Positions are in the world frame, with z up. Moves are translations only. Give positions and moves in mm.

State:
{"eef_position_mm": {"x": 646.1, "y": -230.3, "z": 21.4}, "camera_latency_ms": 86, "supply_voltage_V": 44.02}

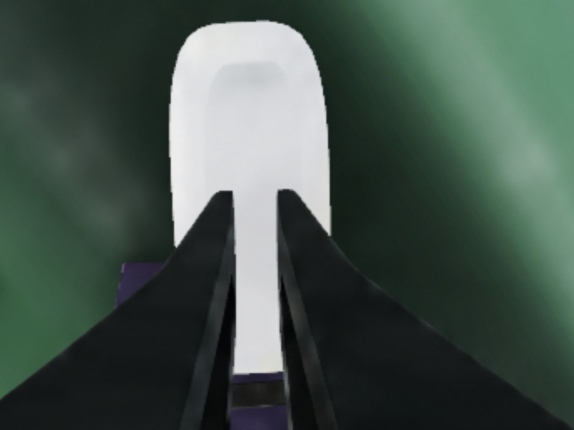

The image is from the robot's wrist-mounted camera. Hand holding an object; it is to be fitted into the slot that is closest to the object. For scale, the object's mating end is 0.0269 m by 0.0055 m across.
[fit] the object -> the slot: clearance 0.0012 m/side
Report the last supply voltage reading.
44.02 V
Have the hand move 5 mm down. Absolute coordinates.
{"x": 646.1, "y": -230.3, "z": 16.4}
